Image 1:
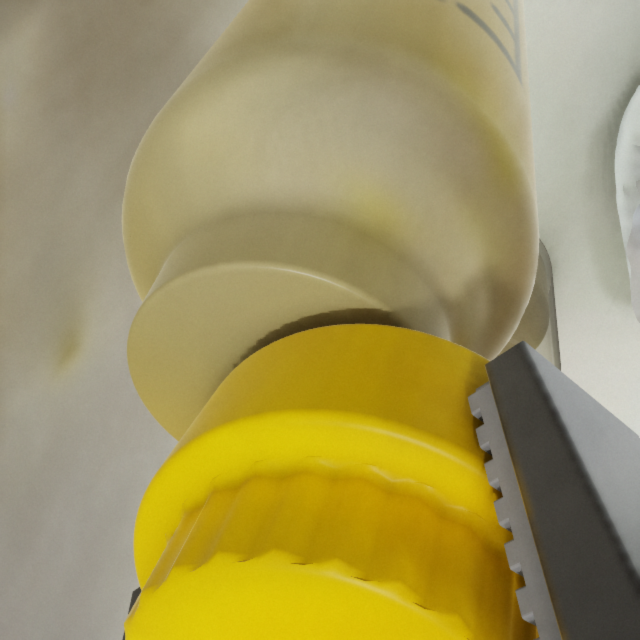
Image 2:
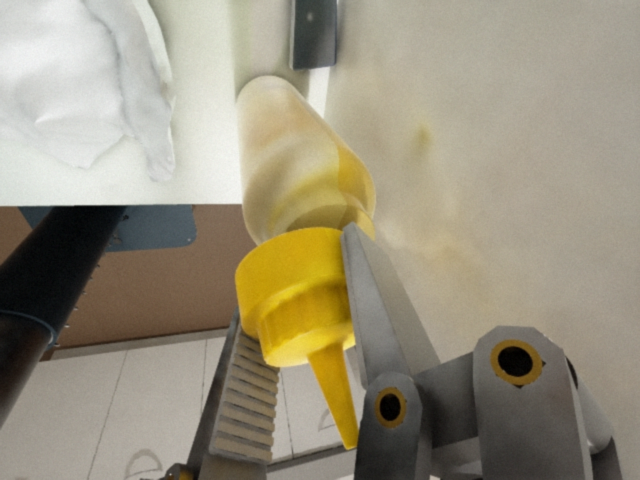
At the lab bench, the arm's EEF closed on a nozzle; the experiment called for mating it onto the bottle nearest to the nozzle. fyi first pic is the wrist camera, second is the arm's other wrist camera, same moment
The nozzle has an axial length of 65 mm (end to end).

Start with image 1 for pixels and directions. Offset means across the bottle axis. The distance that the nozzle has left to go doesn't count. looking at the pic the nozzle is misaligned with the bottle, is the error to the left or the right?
to the right
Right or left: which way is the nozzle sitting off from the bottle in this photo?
right
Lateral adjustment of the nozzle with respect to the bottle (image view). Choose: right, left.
Left
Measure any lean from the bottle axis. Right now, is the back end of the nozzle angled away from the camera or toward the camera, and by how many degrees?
Toward the camera, 13 degrees
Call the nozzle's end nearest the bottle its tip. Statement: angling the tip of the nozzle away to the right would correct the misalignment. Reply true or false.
false
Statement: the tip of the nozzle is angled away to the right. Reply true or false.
true
